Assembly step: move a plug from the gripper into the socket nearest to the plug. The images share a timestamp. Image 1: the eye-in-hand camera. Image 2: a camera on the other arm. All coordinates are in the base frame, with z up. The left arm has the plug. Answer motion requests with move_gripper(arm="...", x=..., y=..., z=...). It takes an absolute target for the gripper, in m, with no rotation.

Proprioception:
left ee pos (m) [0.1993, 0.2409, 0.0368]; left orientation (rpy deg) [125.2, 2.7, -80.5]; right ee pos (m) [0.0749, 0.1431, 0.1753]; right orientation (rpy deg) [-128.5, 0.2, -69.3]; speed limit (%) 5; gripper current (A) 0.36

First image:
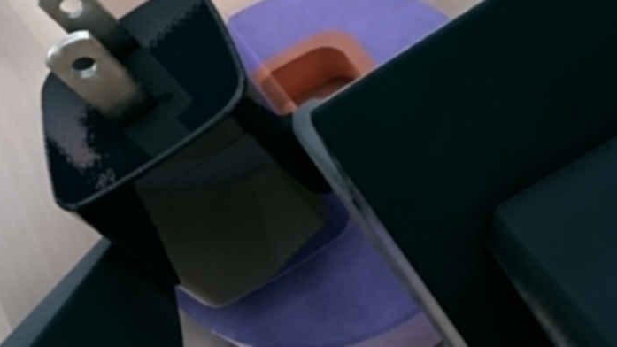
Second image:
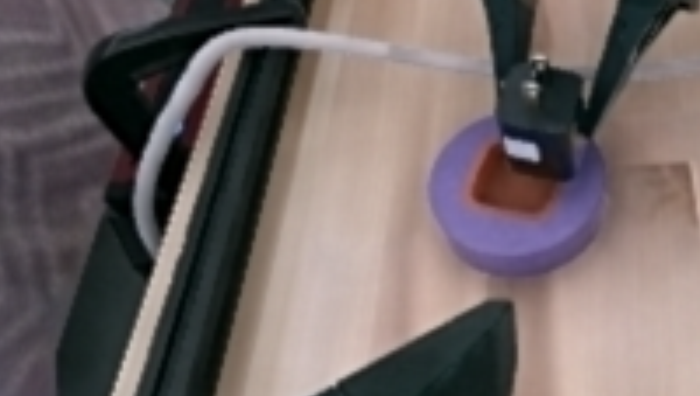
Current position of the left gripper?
[0.1993, 0.2409, 0.0368]

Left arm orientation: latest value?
[125.2, 2.7, -80.5]
